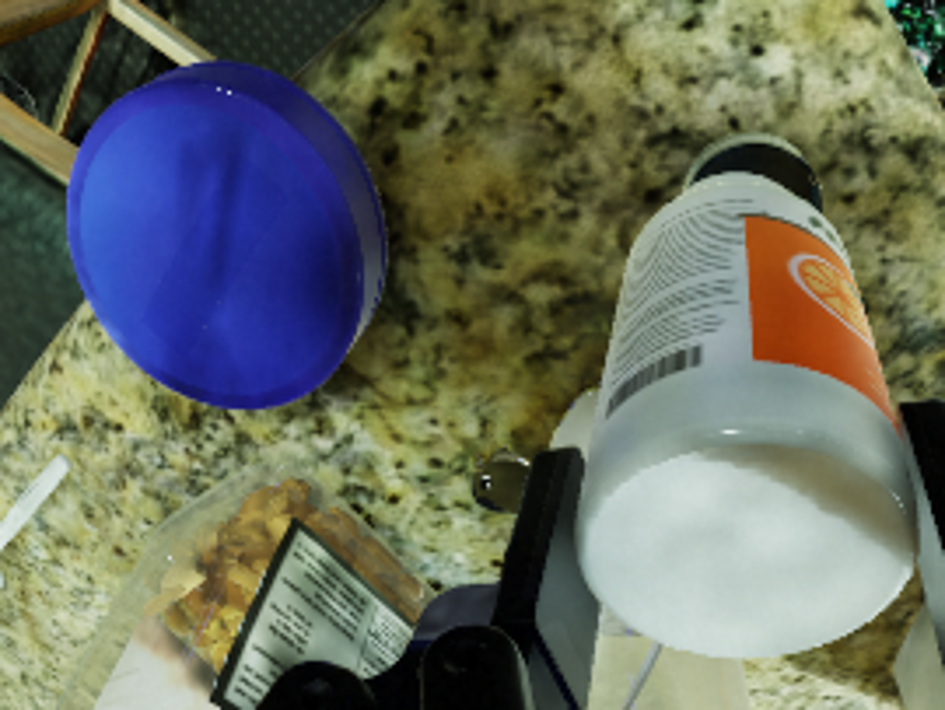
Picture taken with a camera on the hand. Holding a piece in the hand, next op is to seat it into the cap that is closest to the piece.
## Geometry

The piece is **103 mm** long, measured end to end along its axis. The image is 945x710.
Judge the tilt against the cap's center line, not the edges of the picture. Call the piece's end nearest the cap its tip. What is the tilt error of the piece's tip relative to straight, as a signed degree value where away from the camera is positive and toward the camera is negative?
-2°
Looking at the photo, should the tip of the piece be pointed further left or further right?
It should be pointed further left.
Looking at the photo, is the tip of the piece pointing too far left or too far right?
It's pointing too far right.
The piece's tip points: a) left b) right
b
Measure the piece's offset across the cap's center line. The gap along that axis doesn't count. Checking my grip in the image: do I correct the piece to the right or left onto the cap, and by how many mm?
Right, 6.7 mm
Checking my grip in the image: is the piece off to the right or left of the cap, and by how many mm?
Left, 6.7 mm
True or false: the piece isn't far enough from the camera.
True
